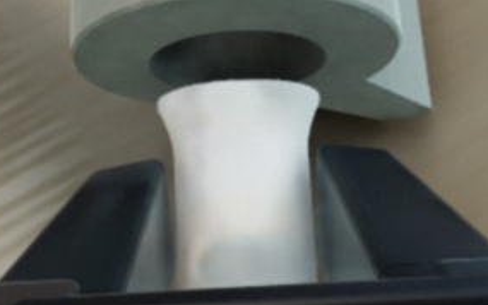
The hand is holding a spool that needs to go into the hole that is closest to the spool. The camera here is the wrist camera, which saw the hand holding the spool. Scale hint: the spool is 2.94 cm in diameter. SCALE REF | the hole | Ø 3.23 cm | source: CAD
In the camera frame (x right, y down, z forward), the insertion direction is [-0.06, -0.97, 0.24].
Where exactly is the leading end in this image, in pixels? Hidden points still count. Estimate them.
[238, 99]
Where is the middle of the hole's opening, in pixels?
[237, 65]
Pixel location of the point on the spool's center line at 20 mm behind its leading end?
[244, 209]
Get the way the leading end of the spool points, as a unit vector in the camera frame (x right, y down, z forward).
[-0.05, -0.98, 0.18]
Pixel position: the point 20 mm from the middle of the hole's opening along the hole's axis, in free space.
[243, 174]
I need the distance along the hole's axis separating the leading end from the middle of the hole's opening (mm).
5.9 mm
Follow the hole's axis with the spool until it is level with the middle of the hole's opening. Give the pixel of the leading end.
[236, 69]
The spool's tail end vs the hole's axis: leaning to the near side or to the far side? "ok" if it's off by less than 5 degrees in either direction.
ok
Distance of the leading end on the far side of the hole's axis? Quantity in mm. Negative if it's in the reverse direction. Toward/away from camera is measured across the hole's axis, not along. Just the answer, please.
1.8
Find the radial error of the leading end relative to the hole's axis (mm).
1.8 mm
